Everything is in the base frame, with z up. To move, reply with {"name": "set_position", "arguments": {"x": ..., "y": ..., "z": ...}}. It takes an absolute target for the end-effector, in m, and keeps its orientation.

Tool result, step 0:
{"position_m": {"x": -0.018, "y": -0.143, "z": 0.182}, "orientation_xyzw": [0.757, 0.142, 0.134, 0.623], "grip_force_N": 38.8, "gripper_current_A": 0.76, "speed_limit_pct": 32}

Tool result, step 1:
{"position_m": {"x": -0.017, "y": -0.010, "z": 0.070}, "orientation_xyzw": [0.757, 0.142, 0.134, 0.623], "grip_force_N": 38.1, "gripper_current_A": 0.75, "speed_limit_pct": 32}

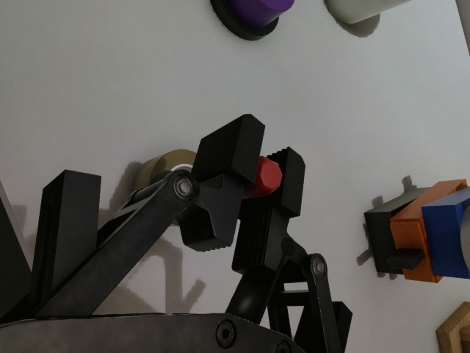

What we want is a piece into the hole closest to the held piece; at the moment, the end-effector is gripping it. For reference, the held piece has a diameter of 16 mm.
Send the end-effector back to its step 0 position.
{"name": "set_position", "arguments": {"x": -0.018, "y": -0.143, "z": 0.182}}
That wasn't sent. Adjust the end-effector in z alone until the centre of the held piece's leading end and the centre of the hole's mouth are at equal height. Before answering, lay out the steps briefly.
Now at {"x": -0.017, "y": -0.010, "z": 0.070}
Move by {"x": 0.000, "y": 0.000, "z": -0.002}
x: -0.017 + 0.000 = -0.017
y: -0.010 + 0.000 = -0.010
z: 0.070 - 0.002 = 0.068
=> {"name": "set_position", "arguments": {"x": -0.017, "y": -0.010, "z": 0.068}}
